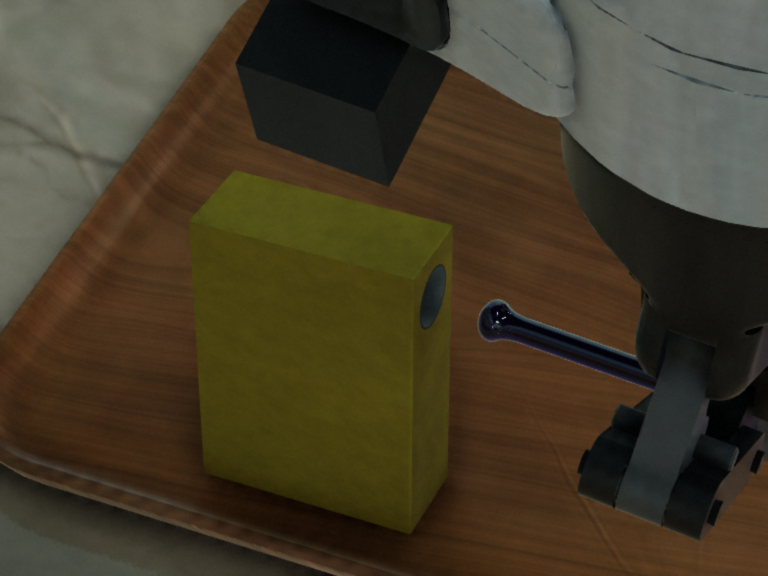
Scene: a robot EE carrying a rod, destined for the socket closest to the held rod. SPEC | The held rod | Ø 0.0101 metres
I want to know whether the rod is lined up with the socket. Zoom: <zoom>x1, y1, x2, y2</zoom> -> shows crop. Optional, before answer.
<zoom>390, 200, 620, 430</zoom>
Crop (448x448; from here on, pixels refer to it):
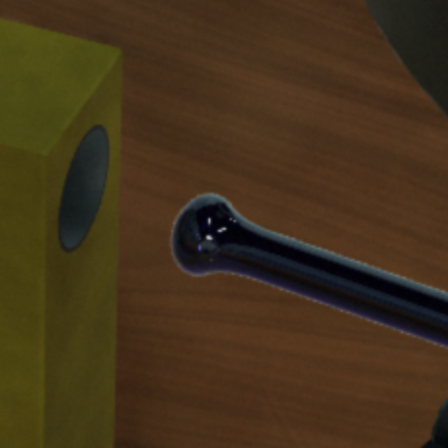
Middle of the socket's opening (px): (83, 188)
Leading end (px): (175, 224)
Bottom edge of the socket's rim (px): (68, 247)
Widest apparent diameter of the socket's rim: 122 px
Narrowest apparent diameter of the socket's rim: 37 px
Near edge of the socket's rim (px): (65, 183)
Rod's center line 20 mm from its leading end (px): (328, 278)
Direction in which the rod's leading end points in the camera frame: [-0.90, -0.32, 0.30]
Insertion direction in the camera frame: [-0.91, -0.24, 0.33]
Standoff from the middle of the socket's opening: 11.0 mm
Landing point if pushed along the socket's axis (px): (91, 202)
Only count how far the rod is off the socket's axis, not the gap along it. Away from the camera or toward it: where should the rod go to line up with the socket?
Toward it
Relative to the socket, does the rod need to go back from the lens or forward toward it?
Forward toward the lens, 4.4 mm.
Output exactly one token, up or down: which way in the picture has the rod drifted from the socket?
down
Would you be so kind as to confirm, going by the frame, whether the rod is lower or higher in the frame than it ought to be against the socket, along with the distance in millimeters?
Lower, 1.4 mm
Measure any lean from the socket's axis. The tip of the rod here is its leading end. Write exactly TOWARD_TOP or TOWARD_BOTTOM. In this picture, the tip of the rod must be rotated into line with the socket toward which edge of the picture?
TOWARD_BOTTOM
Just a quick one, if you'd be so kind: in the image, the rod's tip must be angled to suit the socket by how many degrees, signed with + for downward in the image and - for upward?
+4°
